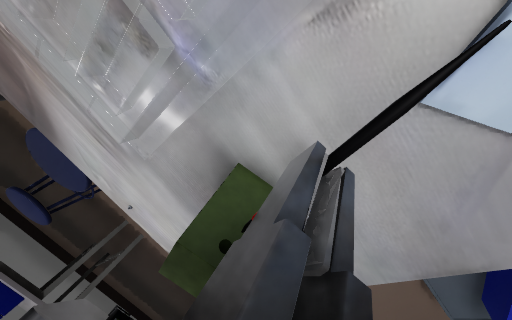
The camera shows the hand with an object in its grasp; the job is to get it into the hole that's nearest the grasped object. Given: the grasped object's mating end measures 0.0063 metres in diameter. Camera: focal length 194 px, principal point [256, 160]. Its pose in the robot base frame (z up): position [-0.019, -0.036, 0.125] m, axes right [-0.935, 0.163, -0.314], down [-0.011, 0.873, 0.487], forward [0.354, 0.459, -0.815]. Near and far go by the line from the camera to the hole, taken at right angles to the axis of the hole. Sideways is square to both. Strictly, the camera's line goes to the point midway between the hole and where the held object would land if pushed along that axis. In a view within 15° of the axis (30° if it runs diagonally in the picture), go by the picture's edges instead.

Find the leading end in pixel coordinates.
[242, 231]
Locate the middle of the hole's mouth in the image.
[225, 246]
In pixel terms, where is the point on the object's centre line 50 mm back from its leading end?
[312, 176]
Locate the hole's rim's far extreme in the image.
[230, 241]
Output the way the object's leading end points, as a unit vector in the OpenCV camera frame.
[-0.60, 0.63, 0.50]
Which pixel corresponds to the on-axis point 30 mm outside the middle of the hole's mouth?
[251, 220]
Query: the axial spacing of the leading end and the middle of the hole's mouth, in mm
13 mm
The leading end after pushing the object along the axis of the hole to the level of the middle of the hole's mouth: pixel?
[231, 242]
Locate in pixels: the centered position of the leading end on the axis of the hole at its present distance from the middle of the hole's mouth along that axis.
[236, 236]
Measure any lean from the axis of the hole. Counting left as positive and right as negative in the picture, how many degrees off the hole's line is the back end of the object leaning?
-5°
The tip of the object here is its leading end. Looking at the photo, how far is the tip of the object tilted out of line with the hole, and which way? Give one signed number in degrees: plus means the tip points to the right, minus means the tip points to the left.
-5°
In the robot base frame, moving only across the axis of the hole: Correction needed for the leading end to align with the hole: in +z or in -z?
+z
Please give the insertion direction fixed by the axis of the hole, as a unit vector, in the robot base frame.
[0.65, 0.76, 0.00]
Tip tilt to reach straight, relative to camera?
7° away from the camera.
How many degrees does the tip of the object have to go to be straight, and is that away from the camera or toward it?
7°, away from the camera
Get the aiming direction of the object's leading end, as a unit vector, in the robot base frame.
[0.73, 0.68, 0.09]
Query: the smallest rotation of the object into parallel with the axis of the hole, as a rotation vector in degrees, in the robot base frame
[-4, 3, 7]
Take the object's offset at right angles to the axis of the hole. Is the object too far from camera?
Yes
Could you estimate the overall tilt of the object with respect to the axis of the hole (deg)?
8°
